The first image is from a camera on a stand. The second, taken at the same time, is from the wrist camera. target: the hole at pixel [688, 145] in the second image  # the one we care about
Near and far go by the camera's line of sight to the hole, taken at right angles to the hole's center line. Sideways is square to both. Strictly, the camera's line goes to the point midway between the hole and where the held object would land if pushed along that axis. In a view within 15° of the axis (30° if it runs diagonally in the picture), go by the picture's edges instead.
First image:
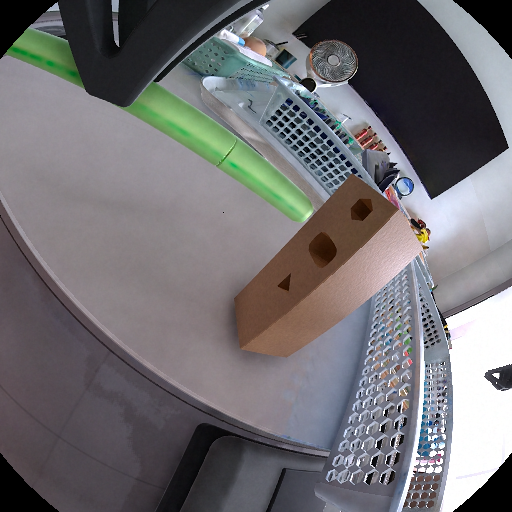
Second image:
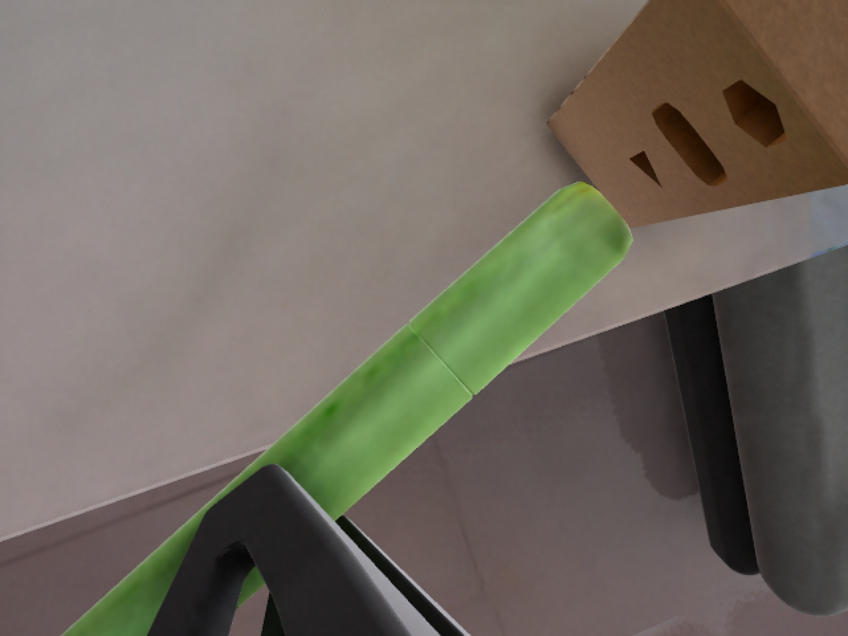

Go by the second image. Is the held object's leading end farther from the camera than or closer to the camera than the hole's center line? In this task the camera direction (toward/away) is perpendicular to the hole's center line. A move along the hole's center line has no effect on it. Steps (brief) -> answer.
The second image: leading end at (606, 209), hole at (688, 145)
The first image: leading end at (303, 210), hole at (321, 249)
Let g be the gap along the axis, d the offset away from the second image's camera, and s the offset downward in the second image
s ≈ -0.4 mm
In the second image it looks 15.8 mm out along the axis: 0.93 g + 0.37 d = 15.8
In the first image it looks -8.6 mm across the axis (down is positive): 0.98 d + 0.21 s = -8.6
Solving: g = 20.4 mm, d = -8.7 mm
Final answer: closer

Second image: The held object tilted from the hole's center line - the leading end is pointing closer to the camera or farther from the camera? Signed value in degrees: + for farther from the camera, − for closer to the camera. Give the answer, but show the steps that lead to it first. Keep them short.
Leading end at (606, 209)
50 mm back along its center line: (385, 408)
If it were straight, that would be at (377, 396)
The difference has a component of 2.9 px closer to the camera
At about 1.0 px/mm, that's 2.9 / 1.0 = 2.9 mm
Its tail end leans asin(2.9 / 50) = 3° that way, so its leading end points farther from the camera
Final answer: 3

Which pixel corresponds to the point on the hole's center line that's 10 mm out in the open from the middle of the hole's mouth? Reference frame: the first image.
(307, 239)

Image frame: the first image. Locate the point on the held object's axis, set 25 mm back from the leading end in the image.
(254, 171)

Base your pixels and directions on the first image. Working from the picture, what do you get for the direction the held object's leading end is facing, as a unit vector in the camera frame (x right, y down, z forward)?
[0.74, 0.41, 0.54]

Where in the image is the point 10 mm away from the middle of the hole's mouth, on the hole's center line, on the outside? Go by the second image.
(644, 181)

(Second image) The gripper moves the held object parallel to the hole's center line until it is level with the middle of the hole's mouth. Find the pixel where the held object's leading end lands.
(703, 130)

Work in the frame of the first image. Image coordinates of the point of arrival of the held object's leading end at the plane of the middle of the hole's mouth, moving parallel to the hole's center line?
(334, 234)

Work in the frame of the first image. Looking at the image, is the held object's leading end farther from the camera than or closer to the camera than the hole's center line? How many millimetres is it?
0.9 mm closer
